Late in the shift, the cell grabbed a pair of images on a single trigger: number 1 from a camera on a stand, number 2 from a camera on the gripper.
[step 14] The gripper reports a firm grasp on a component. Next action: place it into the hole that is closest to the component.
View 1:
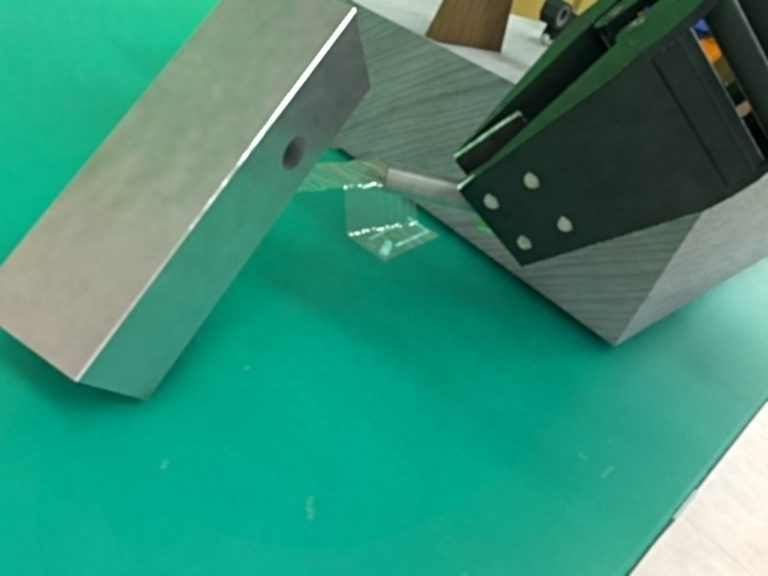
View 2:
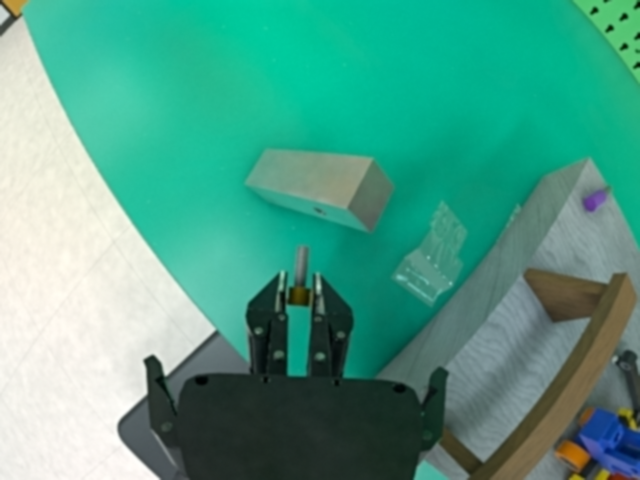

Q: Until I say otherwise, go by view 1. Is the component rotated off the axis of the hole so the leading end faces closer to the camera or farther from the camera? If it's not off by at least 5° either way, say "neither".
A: Closer
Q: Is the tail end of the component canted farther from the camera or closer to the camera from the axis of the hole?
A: Farther
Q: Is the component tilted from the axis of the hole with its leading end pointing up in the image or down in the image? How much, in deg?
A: 13° down
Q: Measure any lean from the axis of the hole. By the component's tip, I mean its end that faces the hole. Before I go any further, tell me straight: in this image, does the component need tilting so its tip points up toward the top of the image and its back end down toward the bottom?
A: Yes
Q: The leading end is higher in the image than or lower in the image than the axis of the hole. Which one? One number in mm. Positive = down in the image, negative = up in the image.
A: -5.5
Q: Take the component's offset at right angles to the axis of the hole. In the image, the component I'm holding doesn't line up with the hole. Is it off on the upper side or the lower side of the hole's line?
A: upper
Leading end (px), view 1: (385, 176)
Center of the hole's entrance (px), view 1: (294, 153)
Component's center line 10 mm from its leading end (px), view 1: (422, 185)
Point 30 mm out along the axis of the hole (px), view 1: (386, 200)
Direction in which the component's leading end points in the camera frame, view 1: [-0.97, -0.23, -0.03]
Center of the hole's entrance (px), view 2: (319, 211)
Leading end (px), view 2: (303, 246)
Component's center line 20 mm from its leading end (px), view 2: (300, 277)
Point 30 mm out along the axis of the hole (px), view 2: (298, 250)
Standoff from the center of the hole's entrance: 26.8 mm
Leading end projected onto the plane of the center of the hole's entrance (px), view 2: (322, 211)
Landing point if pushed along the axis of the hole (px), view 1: (302, 134)
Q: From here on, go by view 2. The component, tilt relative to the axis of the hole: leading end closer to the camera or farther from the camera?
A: Farther
